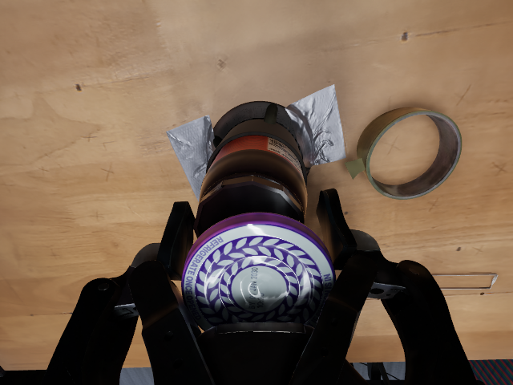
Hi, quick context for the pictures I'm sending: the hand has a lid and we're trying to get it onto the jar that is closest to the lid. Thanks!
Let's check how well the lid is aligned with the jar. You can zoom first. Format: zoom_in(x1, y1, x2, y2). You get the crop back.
zoom_in(130, 90, 420, 380)
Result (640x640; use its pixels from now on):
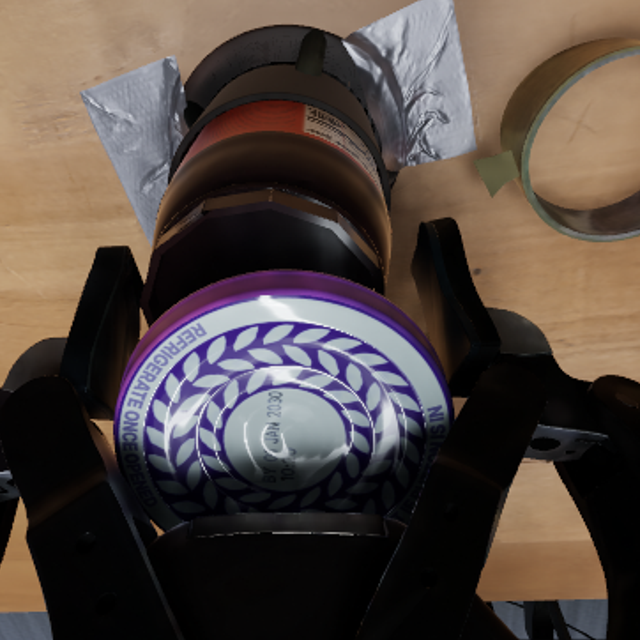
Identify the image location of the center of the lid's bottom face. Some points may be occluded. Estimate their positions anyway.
x=284, y=419
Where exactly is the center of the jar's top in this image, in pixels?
x=262, y=313
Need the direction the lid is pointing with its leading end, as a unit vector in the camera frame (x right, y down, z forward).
[-0.01, -0.32, 0.95]
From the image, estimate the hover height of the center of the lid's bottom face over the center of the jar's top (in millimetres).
27.5
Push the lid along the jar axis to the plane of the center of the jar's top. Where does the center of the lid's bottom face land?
x=289, y=335
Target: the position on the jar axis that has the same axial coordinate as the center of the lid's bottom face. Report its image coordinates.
x=251, y=394
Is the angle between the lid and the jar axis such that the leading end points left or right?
left
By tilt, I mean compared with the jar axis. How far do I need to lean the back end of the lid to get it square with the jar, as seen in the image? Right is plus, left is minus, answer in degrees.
-3.1°
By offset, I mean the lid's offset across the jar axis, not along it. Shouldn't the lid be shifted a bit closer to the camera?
Yes
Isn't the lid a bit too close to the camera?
No
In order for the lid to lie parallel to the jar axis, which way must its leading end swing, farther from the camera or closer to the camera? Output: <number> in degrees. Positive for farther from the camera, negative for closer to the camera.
-7.8
